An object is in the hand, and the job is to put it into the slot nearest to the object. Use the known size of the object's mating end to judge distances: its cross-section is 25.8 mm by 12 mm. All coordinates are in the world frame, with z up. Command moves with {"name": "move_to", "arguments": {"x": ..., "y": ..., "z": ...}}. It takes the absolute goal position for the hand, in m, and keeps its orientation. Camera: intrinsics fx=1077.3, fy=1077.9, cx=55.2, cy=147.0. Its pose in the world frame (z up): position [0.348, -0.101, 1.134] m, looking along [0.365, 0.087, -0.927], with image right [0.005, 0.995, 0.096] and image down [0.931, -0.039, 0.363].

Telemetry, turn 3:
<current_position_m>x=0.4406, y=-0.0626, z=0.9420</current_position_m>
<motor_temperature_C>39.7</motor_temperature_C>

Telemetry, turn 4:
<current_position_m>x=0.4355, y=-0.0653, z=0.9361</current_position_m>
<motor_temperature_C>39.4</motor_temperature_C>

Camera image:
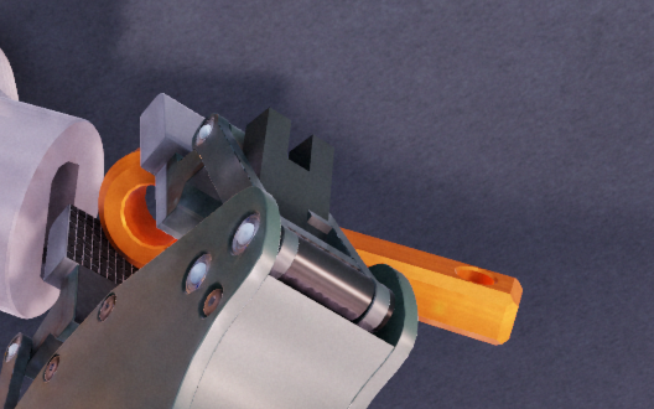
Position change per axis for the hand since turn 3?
x=-0.0051, y=-0.0027, z=-0.0059
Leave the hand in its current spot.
{"name": "move_to", "arguments": {"x": 0.4355, "y": -0.0653, "z": 0.9361}}
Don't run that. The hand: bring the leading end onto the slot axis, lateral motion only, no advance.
{"name": "move_to", "arguments": {"x": 0.4454, "y": -0.0662, "z": 0.9357}}
